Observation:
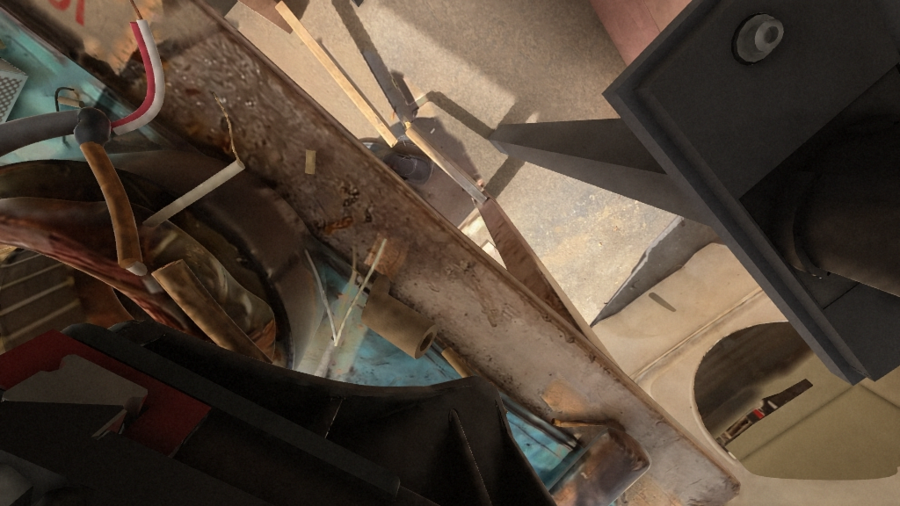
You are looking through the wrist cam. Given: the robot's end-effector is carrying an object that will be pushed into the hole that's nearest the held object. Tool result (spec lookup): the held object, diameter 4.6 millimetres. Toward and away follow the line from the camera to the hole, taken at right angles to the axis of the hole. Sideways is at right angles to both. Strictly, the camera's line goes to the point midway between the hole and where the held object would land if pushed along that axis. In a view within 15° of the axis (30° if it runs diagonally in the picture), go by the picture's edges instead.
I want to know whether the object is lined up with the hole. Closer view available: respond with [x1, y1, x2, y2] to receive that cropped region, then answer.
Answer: [390, 300, 490, 400]
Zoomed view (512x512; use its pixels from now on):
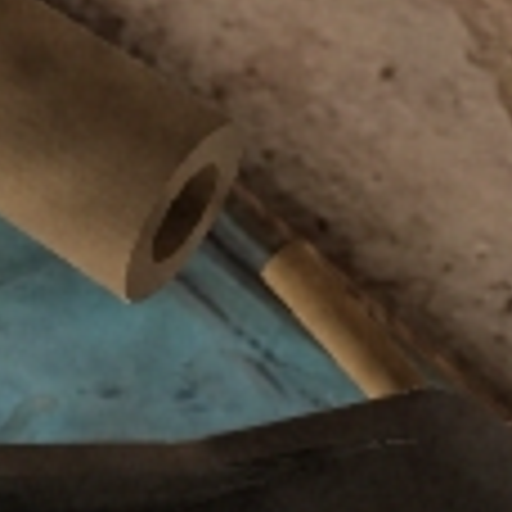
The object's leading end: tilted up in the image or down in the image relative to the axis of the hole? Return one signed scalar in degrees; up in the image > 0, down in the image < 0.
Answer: 15
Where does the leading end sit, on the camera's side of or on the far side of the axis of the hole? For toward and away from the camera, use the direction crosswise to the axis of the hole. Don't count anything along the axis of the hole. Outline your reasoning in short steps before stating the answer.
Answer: Leading end at (281, 258), hole at (185, 213)
Gap along the axis ≈ 7.1 mm
Pushed straight in, it lands at (216, 216)
Its miss has a component of 27.8 px away from the camera
Scale that way ≈ 3.37 px/mm
Offset = 27.8 / 3.37 = 8.2 mm
So: far side
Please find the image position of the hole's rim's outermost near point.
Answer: (170, 203)
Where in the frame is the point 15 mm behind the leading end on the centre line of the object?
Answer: (399, 390)
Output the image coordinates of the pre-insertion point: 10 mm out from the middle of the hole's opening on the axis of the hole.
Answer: (283, 276)
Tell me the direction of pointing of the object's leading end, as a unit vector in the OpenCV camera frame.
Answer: [-0.66, -0.61, 0.43]
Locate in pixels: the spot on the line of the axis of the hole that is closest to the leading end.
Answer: (253, 257)
